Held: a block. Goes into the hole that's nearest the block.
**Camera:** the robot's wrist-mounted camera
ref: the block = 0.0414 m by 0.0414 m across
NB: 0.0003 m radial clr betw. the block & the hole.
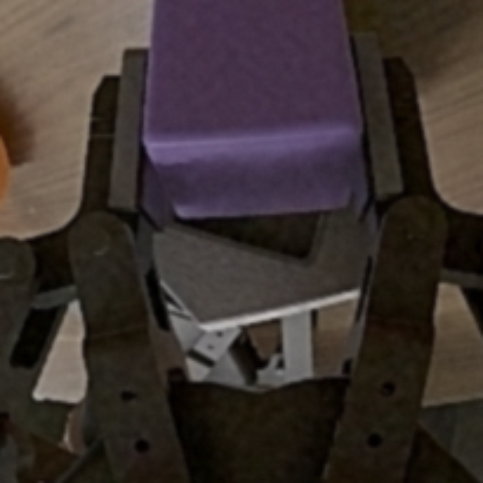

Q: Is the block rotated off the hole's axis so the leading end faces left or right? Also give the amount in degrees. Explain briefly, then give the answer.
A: Leading end at (259, 142)
30 mm back along its center line: (251, 78)
If it were straight, that would be at (257, 93)
The difference has a component of 5.0 px left
At about 4.71 px/mm, that's 5.0 / 4.71 = 1.1 mm
Its tail end leans asin(1.1 / 30) = 2° that way, so its leading end points right
So: Right, 2°
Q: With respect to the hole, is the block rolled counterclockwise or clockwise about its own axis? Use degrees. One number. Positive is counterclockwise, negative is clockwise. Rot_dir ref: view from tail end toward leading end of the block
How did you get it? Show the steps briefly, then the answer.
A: Across its leading end, its midline runs from (179, 146) to (339, 135)
Matched to the hole, that would run from (184, 123) to (337, 159)
So it's rolled about 20° counterclockwise
So: 20
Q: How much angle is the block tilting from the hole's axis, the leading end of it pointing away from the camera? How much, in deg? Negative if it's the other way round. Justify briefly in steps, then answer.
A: If it were straight, the block would be seen about 20° from end-on
It's seen about 27° from end-on
Its tail end leans 27 - 20 = 7° away from the camera, so its leading end points toward the camera
So: -7
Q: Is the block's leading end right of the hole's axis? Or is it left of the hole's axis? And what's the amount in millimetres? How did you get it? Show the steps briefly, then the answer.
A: Leading end at (259, 142), hole at (254, 168)
Gap along the axis ≈ 12.9 mm
Pushed straight in, it lands at (260, 158)
Its miss has a component of 6.0 px right
Scale that way ≈ 3.71 px/mm
Offset = 6.0 / 3.71 = 1.6 mm
So: Right, 1.6 mm
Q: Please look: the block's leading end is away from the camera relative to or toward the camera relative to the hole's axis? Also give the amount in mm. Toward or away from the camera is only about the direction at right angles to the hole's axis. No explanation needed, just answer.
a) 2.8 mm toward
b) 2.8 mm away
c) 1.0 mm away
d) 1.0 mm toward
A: b
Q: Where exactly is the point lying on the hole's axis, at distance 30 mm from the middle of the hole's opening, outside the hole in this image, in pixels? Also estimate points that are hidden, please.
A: (252, 128)
